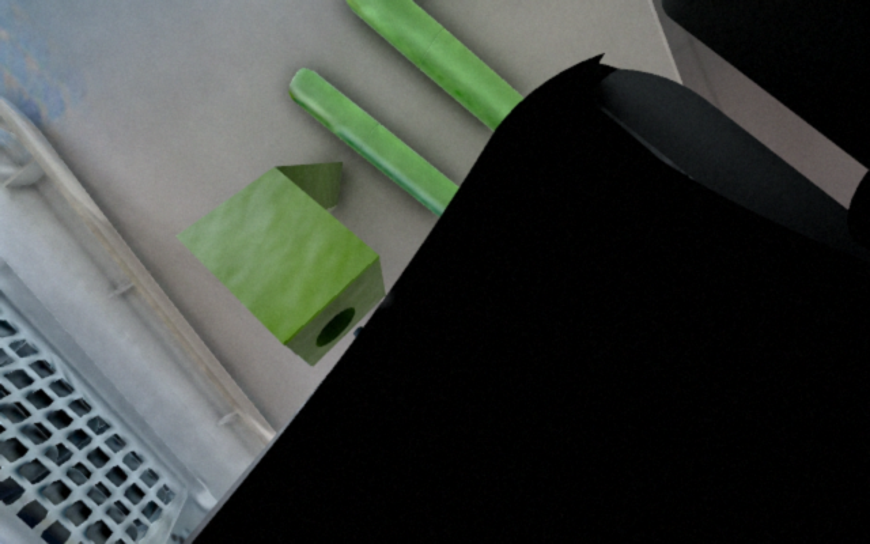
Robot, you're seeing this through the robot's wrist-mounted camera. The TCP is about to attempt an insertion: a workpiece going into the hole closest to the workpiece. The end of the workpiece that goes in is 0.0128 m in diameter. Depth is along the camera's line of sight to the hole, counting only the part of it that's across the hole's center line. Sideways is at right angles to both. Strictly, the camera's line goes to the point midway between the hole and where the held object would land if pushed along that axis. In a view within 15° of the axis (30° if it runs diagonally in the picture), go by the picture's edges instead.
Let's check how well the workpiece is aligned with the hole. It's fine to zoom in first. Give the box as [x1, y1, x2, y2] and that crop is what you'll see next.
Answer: [270, 260, 410, 400]
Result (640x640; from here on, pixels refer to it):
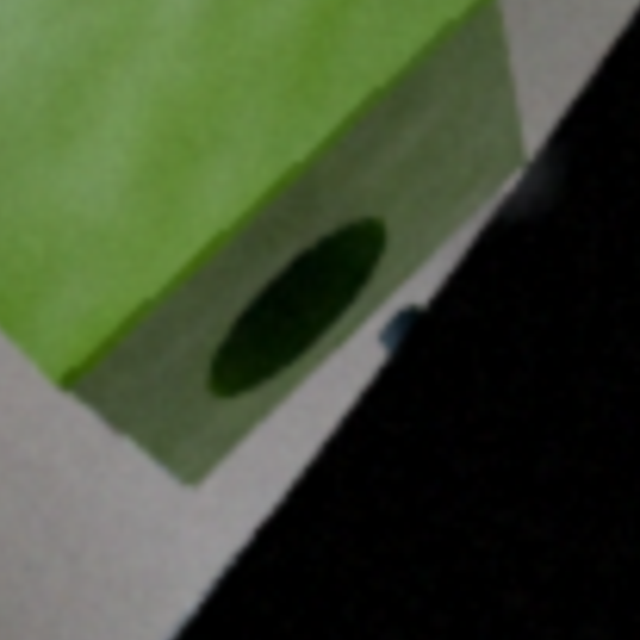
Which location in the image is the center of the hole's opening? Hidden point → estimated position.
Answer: [300, 307]
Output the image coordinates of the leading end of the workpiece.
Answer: [396, 322]
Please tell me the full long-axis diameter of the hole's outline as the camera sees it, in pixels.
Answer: 242 px
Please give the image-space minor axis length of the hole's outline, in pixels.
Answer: 77 px
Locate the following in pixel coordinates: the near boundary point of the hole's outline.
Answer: [269, 281]
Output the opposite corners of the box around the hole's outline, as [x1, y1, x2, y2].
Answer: [207, 218, 388, 397]
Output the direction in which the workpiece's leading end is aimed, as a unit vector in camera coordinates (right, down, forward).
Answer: [-0.76, -0.61, 0.23]
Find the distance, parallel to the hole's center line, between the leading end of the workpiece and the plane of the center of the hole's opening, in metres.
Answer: 0.0030 m
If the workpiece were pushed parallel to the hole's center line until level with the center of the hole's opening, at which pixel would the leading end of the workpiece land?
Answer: [365, 293]
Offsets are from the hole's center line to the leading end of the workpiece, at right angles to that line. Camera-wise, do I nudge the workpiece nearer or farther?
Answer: nearer
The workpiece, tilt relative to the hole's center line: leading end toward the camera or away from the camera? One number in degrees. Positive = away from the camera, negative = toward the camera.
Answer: 0
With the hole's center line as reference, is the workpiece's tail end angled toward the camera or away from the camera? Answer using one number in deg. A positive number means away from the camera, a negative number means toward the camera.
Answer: 0
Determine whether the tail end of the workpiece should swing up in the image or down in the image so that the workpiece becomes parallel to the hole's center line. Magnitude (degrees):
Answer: down, 1 deg
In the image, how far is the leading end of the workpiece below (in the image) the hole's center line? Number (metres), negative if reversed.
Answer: -0.0035
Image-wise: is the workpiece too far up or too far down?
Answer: Too far up
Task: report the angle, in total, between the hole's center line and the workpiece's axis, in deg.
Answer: 1 deg
